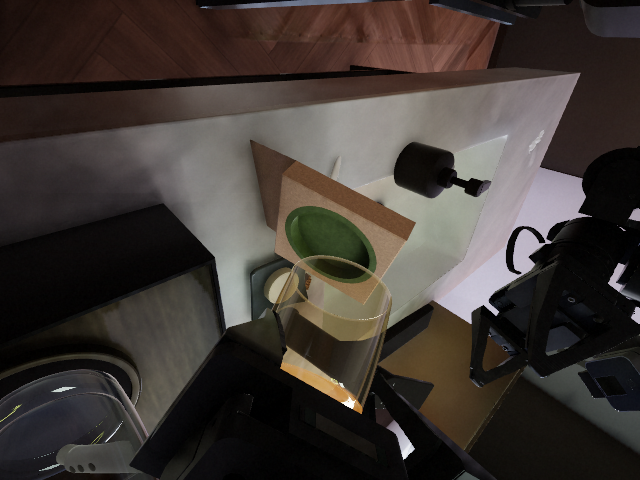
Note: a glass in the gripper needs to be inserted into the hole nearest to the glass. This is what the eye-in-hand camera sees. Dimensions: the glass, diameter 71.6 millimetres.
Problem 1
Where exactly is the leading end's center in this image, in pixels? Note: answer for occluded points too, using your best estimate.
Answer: [339, 290]

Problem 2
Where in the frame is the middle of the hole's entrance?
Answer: [328, 247]

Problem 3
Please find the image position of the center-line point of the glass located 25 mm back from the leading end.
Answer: [328, 322]

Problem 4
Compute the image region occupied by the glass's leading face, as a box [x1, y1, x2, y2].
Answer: [291, 254, 392, 320]

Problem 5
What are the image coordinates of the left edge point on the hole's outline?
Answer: [291, 223]

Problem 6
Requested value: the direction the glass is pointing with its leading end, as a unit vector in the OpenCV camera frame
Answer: [0.33, -0.70, 0.64]

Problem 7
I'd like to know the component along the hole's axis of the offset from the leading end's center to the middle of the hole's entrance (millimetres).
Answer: 39.4 mm

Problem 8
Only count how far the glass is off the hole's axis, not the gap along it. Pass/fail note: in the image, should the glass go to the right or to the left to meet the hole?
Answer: To the left

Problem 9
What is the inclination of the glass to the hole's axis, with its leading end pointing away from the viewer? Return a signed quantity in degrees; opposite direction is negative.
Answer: 3

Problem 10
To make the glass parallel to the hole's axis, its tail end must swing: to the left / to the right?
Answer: Left

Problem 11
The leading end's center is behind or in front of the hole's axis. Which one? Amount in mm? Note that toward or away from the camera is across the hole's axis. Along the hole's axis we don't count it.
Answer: In front, 20.2 mm

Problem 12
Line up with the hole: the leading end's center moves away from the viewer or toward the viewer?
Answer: Away
